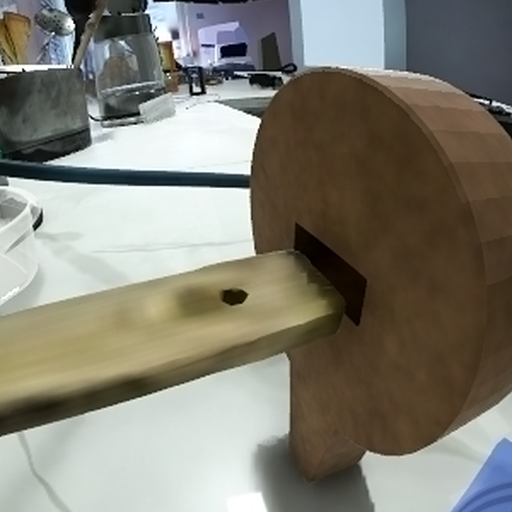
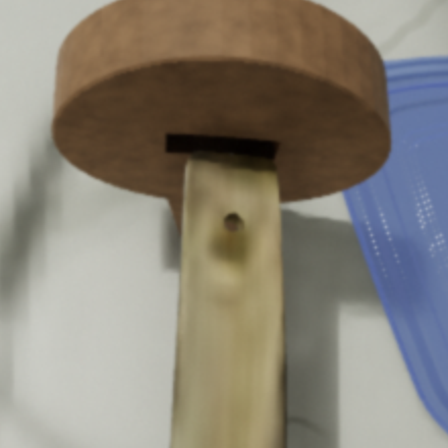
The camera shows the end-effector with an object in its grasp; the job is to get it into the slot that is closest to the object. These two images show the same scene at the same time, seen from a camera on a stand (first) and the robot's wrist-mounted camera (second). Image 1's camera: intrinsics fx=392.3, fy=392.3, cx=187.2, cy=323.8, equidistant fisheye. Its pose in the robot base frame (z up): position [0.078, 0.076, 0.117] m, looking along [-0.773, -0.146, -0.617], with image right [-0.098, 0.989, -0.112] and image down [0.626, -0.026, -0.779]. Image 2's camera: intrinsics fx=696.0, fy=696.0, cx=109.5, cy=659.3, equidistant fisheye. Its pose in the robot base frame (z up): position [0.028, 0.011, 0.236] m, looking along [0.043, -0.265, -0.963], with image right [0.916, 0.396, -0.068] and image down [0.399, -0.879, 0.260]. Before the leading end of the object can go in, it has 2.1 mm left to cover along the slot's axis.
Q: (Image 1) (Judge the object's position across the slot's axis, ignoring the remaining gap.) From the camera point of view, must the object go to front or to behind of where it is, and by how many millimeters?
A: To behind, 1.0 mm
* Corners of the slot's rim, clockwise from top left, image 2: (164, 133), (280, 141), (274, 160), (164, 152)
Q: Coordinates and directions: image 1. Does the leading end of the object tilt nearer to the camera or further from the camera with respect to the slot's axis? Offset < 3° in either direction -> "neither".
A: neither
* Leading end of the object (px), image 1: (322, 286)
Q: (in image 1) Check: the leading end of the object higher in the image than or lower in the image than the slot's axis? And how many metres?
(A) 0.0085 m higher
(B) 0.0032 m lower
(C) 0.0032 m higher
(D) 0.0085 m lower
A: B
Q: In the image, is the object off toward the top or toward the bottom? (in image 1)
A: Bottom
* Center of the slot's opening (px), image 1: (325, 269)
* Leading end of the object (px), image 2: (231, 157)
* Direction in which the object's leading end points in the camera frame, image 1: [0.96, -0.23, 0.13]
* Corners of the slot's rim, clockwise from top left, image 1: (294, 221), (367, 279), (358, 328), (293, 263)
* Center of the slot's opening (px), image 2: (221, 146)
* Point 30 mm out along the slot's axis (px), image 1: (184, 304)
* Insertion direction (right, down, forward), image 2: [0.04, -0.96, -0.26]
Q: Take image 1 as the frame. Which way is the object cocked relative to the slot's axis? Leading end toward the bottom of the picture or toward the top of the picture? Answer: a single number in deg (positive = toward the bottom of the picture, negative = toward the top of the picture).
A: 1.3
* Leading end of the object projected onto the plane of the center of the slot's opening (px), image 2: (231, 150)
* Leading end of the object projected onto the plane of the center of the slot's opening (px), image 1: (331, 284)
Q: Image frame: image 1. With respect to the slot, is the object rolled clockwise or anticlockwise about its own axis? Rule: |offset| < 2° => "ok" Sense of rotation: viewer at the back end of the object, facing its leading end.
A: Clockwise
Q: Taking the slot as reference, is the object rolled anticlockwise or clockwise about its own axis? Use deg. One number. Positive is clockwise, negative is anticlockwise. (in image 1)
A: 5.2
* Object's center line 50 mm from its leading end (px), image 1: (71, 345)
